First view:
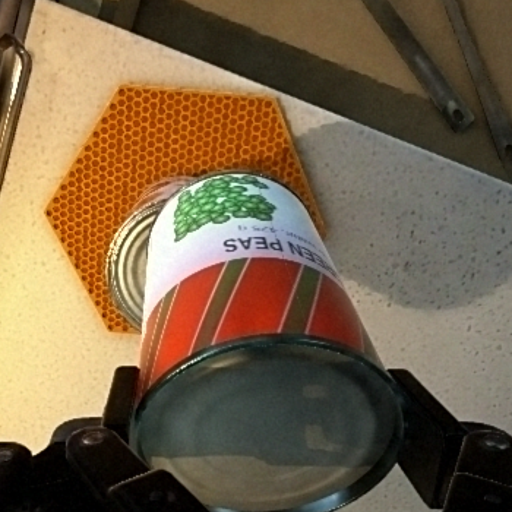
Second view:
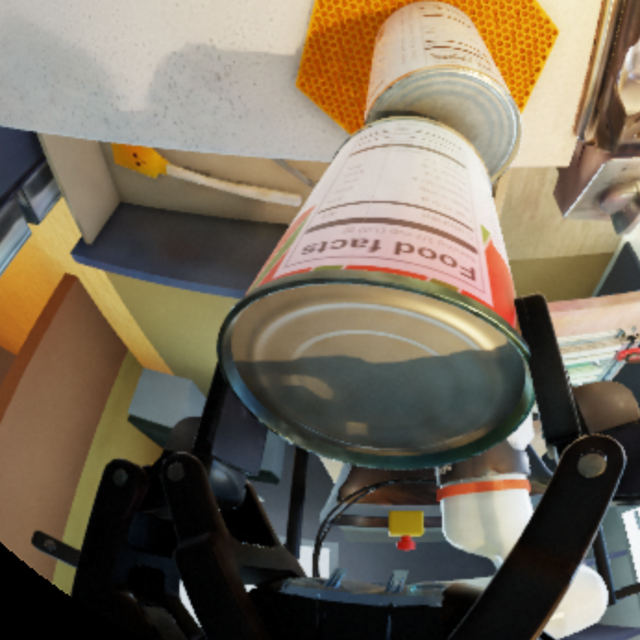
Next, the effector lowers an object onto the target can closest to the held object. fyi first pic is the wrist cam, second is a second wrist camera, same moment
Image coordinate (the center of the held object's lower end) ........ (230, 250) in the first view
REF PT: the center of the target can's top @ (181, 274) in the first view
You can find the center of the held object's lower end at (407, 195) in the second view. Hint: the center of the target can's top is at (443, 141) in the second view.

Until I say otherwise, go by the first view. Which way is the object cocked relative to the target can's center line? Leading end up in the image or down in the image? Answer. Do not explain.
up
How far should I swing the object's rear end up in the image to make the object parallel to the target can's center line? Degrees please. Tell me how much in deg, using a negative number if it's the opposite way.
+16
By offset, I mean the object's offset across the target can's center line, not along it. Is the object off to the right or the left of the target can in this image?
The right
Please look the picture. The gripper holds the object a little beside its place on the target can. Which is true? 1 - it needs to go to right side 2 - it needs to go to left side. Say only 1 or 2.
2
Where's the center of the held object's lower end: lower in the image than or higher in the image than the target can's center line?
higher
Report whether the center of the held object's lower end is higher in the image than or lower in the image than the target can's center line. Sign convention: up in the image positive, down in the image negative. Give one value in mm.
+15.0
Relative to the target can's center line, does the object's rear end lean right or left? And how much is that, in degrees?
1° right
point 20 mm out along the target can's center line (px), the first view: (181, 286)
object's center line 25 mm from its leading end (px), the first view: (235, 280)
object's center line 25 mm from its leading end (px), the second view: (403, 222)
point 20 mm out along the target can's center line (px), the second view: (448, 168)
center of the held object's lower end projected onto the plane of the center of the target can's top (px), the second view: (407, 178)
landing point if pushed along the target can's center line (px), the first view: (228, 244)
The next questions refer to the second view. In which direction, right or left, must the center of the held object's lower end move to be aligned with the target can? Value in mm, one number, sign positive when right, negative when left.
+18.5
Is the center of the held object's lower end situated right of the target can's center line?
no
